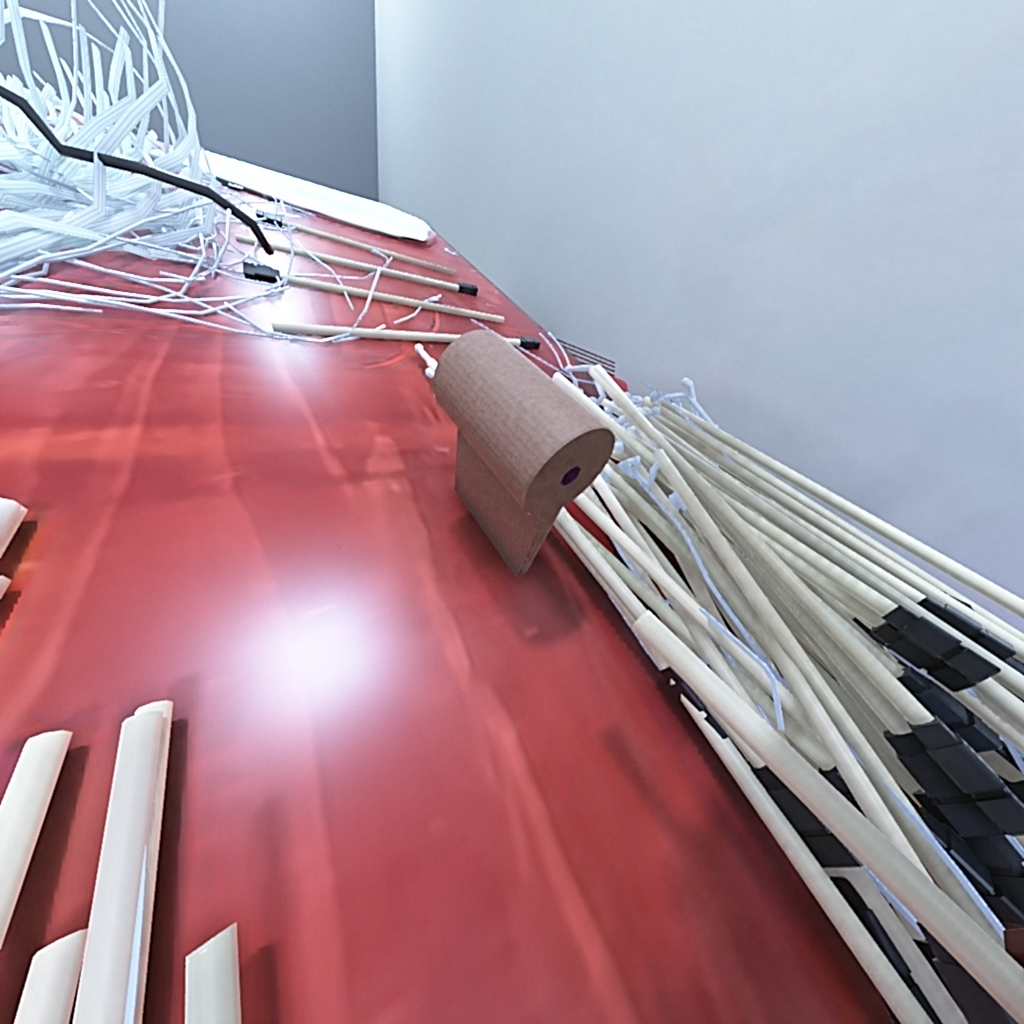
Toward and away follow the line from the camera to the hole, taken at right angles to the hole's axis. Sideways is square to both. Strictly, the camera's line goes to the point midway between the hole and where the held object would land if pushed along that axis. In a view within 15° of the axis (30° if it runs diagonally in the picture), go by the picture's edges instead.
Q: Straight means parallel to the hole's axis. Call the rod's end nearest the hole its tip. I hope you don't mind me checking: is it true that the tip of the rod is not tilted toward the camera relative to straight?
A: Yes
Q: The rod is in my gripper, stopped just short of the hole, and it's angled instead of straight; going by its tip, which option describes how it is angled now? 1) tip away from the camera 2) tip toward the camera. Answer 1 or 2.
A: 1
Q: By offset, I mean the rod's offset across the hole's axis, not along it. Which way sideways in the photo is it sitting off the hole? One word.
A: left
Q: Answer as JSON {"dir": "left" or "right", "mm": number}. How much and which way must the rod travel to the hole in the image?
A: {"dir": "right", "mm": 10}
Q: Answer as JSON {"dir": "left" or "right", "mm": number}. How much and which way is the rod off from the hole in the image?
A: {"dir": "left", "mm": 10}
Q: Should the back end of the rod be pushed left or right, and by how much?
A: Left, 5°
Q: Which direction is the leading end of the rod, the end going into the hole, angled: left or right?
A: left
